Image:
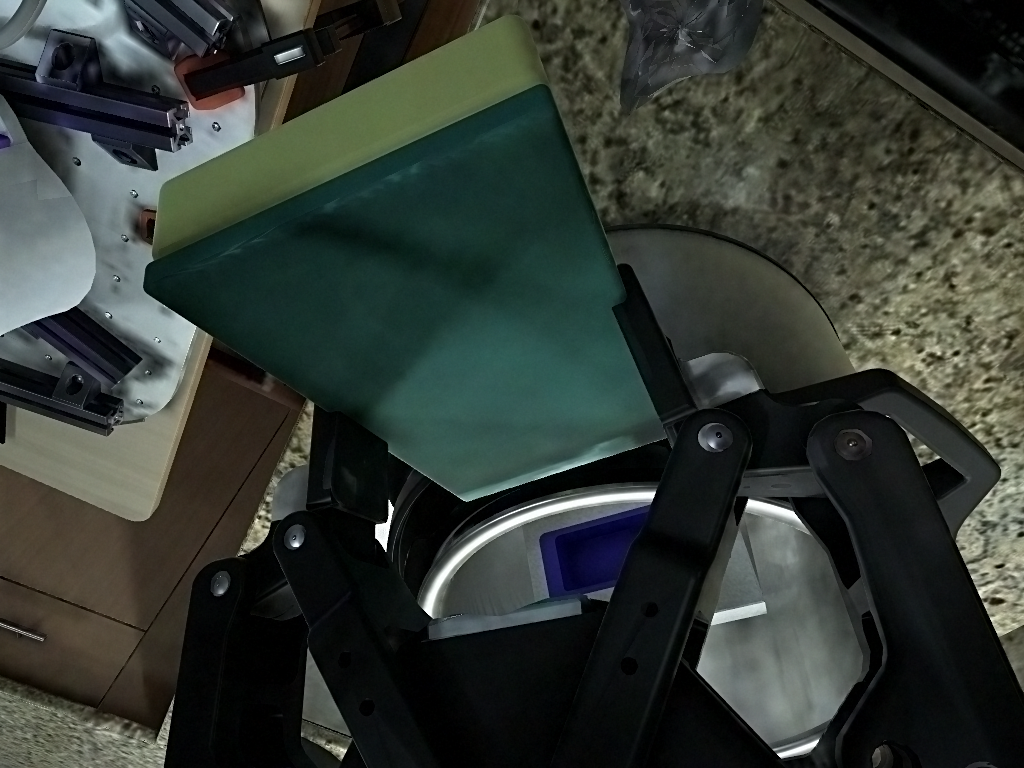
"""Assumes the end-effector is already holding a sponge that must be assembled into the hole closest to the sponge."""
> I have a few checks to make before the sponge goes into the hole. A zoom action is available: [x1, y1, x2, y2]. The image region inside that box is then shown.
[200, 30, 810, 640]
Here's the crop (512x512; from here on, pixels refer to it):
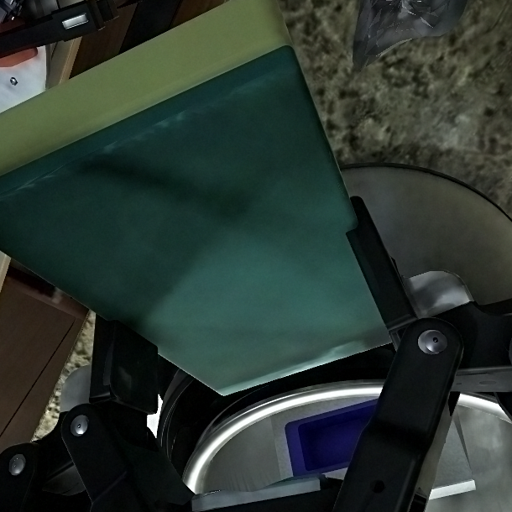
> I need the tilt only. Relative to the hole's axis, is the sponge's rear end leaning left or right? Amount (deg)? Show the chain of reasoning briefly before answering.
Leading end at [301, 339]
50 mm back along its center line: [255, 282]
If it were straight, that would be at [253, 282]
The difference has a component of 2.3 px right
At about 3.08 px/mm, that's 2.3 / 3.08 = 0.7 mm
Its rear end leans asin(0.7 / 50) = 1° that way, so its leading end points left
=> 1 degree right
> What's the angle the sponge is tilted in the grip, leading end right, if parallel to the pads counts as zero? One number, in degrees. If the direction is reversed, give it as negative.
-1
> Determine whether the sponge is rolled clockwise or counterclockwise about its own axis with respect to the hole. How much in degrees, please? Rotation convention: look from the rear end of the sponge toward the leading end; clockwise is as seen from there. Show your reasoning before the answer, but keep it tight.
Across its leading end, its midline runs from [217, 367] to [391, 309]
Matched to the hole, that would run from [217, 364] to [392, 311]
So it's rolled about 2° counterclockwise
=> 2 degrees counterclockwise
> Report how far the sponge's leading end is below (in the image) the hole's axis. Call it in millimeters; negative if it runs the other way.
-9.1
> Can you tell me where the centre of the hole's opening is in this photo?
[360, 433]
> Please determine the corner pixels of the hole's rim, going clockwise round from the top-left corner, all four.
[297, 425], [414, 393], [429, 441], [306, 471]
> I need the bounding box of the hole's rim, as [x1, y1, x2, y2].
[297, 393, 429, 471]
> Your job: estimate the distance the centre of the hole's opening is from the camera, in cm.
33.0 cm
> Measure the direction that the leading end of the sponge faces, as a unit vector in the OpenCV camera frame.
[0.34, 0.42, 0.84]
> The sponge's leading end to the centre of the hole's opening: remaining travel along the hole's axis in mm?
132.3 mm
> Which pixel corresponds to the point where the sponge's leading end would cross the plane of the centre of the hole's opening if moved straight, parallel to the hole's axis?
[366, 416]
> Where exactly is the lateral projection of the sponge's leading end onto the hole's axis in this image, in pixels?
[290, 363]
